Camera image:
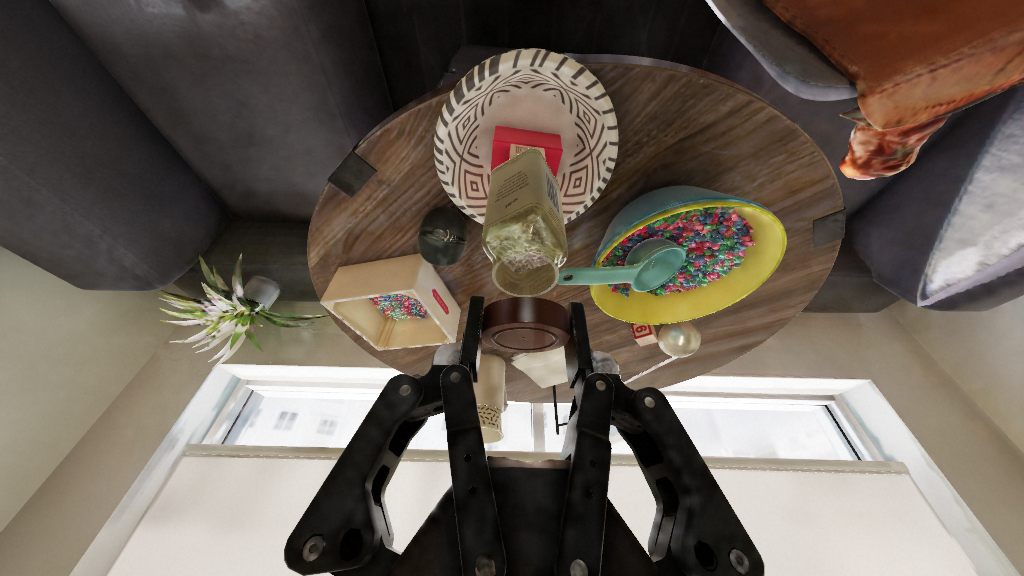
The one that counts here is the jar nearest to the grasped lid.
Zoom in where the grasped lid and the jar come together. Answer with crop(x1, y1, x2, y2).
crop(470, 220, 610, 360)
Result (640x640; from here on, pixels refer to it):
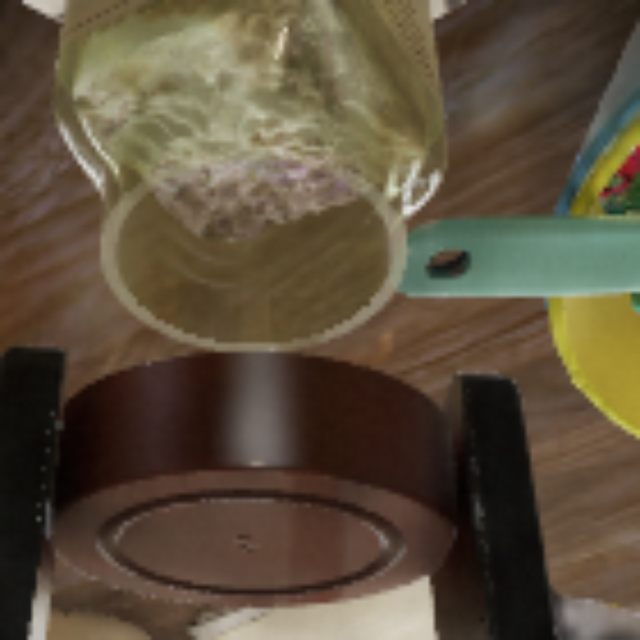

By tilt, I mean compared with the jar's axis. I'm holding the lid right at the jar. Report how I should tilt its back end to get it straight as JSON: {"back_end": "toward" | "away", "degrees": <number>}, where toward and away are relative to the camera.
{"back_end": "toward", "degrees": 11}

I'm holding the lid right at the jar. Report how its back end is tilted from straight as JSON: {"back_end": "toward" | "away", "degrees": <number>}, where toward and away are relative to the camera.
{"back_end": "away", "degrees": 11}

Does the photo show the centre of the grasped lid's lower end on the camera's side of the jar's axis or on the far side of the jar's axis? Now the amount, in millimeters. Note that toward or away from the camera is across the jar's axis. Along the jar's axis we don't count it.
camera's side, 0.1 mm
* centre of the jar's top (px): [253, 259]
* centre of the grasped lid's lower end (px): [251, 441]
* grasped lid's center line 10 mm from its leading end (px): [249, 526]
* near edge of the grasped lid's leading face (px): [250, 349]
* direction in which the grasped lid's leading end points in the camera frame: [0.03, -0.87, 0.48]
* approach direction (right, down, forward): [0.03, -0.77, 0.64]
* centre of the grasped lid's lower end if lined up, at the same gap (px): [252, 442]
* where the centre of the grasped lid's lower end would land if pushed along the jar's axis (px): [251, 258]
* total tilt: 11°
